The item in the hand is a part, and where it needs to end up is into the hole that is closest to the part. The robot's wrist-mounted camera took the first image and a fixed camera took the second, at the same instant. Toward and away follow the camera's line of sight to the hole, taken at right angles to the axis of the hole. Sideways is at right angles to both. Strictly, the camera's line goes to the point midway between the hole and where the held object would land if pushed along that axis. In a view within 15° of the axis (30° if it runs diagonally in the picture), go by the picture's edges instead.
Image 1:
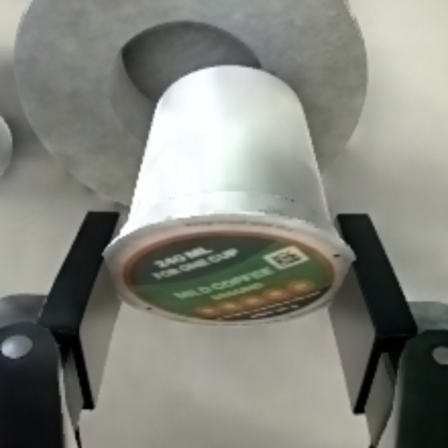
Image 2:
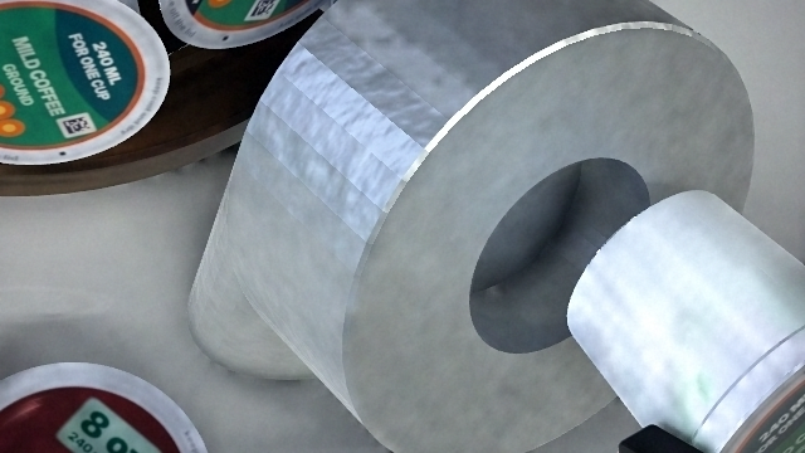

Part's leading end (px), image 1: (229, 116)
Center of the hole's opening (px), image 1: (186, 94)
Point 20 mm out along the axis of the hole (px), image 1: (180, 142)
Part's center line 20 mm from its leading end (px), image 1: (229, 182)
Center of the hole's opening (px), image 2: (562, 257)
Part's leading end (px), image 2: (639, 260)
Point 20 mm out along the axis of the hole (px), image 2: (632, 317)
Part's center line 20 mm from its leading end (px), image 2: (711, 334)
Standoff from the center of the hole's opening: 8.5 mm
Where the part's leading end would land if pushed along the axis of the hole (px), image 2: (609, 237)
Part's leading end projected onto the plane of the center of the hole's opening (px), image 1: (229, 97)

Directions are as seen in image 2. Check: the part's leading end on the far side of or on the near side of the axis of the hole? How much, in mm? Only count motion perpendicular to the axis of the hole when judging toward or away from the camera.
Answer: 7.1 mm to the far side

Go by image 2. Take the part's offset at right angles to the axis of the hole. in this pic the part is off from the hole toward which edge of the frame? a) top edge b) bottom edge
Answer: a

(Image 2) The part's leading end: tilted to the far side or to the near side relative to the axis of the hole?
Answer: Near side

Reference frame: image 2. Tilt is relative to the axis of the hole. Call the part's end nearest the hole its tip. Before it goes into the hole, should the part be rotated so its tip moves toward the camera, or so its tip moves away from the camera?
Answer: It should be rotated so its tip moves away from the camera.

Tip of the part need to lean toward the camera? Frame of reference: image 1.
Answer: No

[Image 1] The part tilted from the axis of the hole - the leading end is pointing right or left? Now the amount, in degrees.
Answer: 2 degrees left

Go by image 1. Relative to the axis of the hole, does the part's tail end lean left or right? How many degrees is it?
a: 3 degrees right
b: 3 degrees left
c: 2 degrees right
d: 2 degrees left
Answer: c
